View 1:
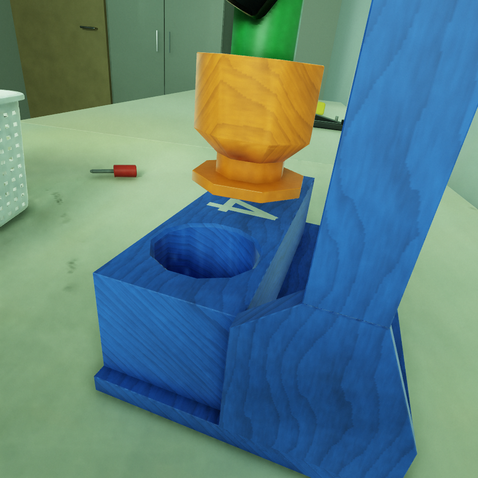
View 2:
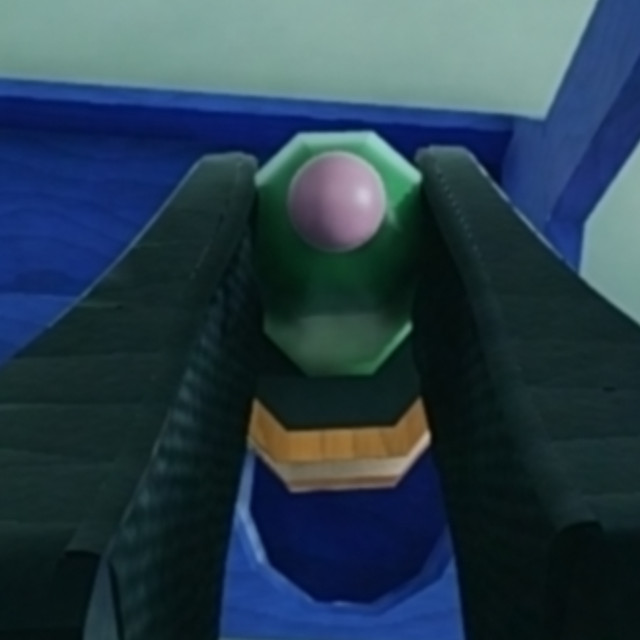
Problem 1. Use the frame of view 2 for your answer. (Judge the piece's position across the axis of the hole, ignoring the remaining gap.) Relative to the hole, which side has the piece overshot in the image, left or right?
Left
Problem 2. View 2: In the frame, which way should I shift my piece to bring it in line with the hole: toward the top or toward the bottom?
bottom
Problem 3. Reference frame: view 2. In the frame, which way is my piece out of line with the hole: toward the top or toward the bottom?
top
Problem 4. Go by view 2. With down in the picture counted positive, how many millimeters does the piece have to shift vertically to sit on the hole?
14.1 mm
